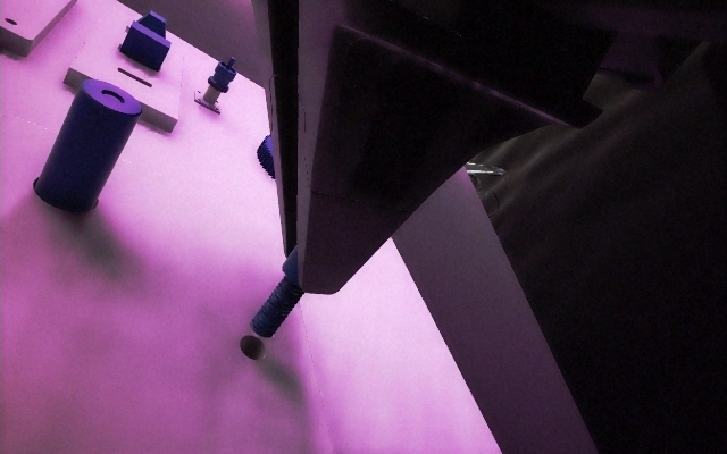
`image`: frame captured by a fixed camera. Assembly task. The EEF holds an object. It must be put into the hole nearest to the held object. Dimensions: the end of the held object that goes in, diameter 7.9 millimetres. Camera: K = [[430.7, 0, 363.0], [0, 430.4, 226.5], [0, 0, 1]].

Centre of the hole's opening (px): (253, 347)
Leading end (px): (261, 329)
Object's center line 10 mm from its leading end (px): (280, 303)
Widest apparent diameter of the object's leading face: 27 px
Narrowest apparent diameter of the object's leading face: 13 px
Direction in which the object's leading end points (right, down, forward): [-0.59, 0.79, 0.15]
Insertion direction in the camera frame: [-0.60, 0.71, 0.37]
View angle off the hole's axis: 48°
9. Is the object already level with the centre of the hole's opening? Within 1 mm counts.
No
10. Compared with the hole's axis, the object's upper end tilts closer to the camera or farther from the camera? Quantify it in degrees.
13° farther
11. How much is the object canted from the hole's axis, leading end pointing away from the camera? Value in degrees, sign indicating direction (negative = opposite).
-13
